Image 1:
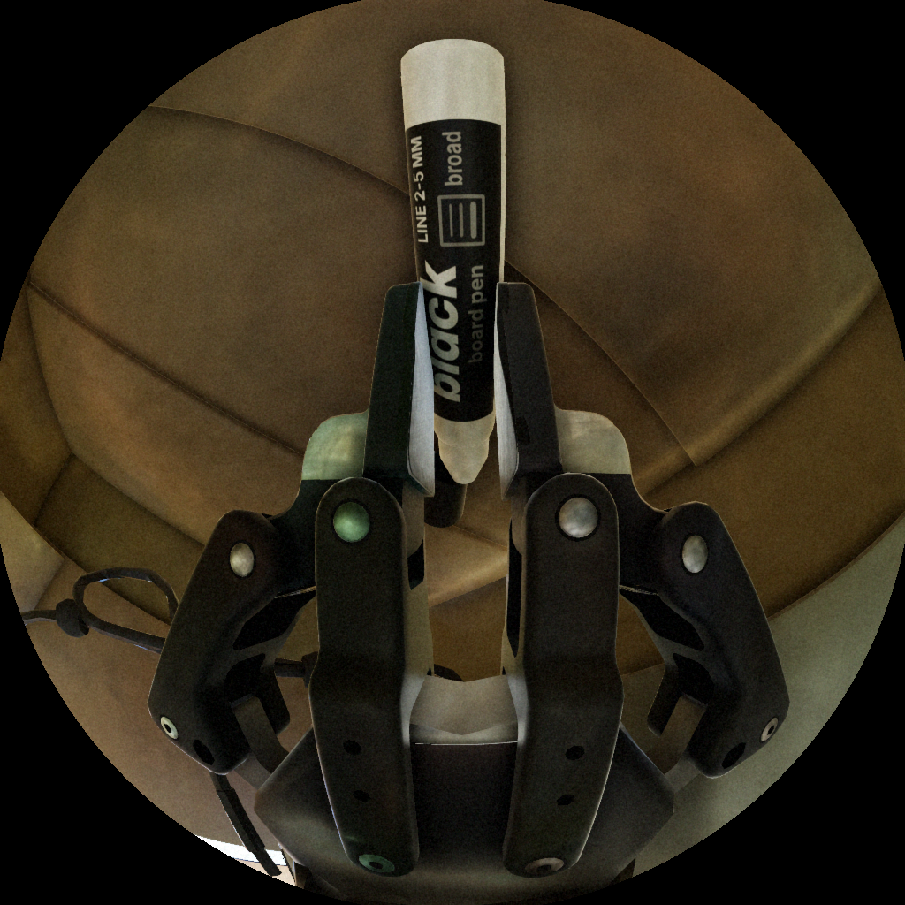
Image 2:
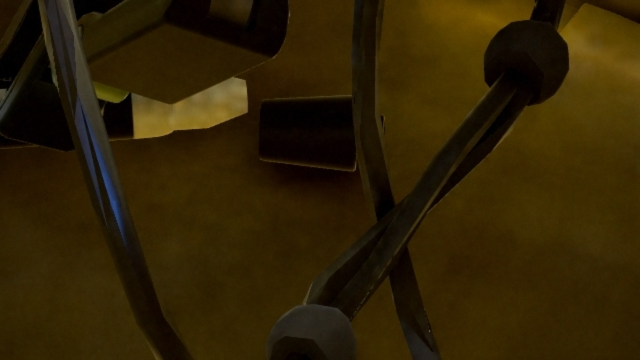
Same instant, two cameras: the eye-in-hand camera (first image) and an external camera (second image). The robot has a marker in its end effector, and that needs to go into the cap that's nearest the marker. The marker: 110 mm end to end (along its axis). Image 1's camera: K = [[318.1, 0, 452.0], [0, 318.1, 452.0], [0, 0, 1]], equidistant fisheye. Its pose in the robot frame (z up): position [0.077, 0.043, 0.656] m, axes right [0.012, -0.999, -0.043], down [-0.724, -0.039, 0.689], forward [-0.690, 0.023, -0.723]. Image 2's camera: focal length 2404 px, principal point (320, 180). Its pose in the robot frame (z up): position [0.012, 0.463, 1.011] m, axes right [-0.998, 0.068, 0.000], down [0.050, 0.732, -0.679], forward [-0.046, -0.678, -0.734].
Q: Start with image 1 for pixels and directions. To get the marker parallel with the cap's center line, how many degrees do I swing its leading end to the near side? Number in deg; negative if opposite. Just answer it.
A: 3
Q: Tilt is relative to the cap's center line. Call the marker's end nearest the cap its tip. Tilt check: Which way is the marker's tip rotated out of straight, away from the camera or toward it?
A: The tip is rotated 3° away from the camera.
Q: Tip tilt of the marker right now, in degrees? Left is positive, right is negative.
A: -10°
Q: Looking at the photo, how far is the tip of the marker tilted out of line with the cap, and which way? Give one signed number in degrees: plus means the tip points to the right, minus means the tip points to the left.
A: 10°
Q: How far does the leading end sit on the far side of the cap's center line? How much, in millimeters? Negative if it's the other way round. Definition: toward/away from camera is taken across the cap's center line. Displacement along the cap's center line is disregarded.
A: -6
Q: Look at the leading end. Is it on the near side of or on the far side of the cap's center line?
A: near side
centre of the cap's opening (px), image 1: (446, 467)
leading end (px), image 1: (464, 474)
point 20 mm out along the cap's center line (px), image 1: (455, 421)
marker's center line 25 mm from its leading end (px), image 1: (463, 411)
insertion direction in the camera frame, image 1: [-0.14, 0.72, 0.68]
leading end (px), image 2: (246, 96)
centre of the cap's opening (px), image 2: (262, 129)
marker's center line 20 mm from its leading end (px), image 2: (165, 101)
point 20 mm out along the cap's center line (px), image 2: (182, 126)
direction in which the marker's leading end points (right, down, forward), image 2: [0.99, -0.07, 0.09]
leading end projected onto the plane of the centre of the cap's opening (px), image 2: (263, 96)
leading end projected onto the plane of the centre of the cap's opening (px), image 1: (461, 482)
